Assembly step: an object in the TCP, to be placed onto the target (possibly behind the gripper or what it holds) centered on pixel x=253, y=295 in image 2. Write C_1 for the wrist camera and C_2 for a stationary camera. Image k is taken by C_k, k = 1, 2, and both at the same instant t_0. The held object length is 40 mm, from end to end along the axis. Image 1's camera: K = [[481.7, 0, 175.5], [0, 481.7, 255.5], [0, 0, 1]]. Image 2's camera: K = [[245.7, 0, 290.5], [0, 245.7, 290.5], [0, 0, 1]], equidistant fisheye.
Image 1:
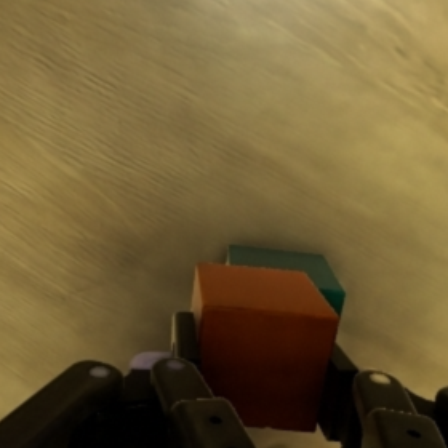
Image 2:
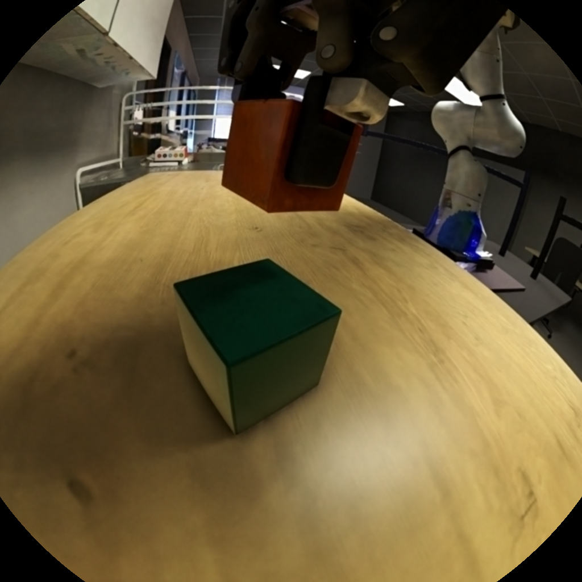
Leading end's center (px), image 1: (243, 315)
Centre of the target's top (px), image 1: (278, 337)
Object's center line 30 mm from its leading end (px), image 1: (256, 355)
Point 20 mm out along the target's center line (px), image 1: (283, 361)
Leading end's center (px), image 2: (278, 196)
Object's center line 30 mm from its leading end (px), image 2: (293, 130)
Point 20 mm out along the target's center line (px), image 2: (256, 247)
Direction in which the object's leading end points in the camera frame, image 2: [-0.21, 0.80, 0.57]
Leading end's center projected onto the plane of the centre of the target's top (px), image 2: (271, 261)
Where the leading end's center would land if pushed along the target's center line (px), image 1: (240, 283)
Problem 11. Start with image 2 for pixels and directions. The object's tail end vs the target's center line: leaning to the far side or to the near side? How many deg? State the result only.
Near side, 3 degrees
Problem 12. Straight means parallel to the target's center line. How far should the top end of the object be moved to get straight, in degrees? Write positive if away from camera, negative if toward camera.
+3°
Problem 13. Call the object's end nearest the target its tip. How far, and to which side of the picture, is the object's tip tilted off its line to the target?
5° to the left
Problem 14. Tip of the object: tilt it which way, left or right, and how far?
5° to the right
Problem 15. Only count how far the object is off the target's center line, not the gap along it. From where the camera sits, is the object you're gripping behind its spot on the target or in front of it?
Behind
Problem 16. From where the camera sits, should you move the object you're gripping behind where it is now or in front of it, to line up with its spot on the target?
In front
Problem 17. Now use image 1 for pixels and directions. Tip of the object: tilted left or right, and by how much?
Left by 5°
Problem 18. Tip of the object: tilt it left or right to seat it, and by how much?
Right by 5°
